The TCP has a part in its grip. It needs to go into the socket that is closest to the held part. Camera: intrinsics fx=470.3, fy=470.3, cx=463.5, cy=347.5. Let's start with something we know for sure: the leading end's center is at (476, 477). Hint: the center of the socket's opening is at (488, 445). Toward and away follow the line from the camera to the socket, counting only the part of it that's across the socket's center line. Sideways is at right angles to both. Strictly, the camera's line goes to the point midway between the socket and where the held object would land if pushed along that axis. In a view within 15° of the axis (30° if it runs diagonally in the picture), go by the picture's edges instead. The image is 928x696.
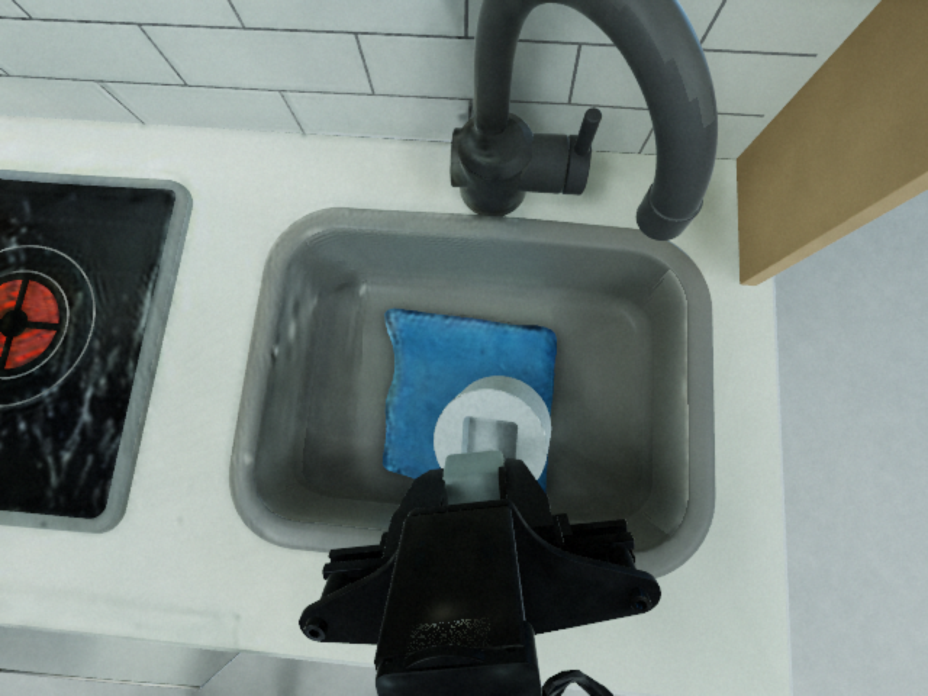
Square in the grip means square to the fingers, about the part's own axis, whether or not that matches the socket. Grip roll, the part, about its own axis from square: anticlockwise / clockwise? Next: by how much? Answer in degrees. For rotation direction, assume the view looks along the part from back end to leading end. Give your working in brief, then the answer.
Across its leading end, its midline runs from (449, 479) to (504, 474)
Square in the fingers, that would run from (449, 480) to (504, 474)
So it's rolled about 1° clockwise
=> 1 degree clockwise
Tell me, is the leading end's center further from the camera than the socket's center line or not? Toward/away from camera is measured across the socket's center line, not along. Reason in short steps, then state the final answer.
Leading end at (476, 477), socket at (488, 445)
Gap along the axis ≈ 30.3 mm
Pushed straight in, it lands at (489, 453)
Its miss has a component of 6.1 px further from the camera
Scale that way ≈ 1.89 px/mm
Offset = 6.1 / 1.89 = 3.2 mm
=> Yes
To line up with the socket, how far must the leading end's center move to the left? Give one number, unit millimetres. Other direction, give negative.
2.1
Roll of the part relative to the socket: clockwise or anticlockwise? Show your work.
Across its leading end, its midline runs from (449, 479) to (504, 474)
Matched to the socket, that would run from (448, 475) to (504, 479)
So it's rolled about 10° anticlockwise
=> Anticlockwise
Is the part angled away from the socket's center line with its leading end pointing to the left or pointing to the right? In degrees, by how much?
11 degrees left
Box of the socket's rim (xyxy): [460, 415, 518, 476]
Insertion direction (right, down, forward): [0.23, -0.13, 0.96]
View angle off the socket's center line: 22 degrees
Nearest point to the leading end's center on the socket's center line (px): (475, 468)
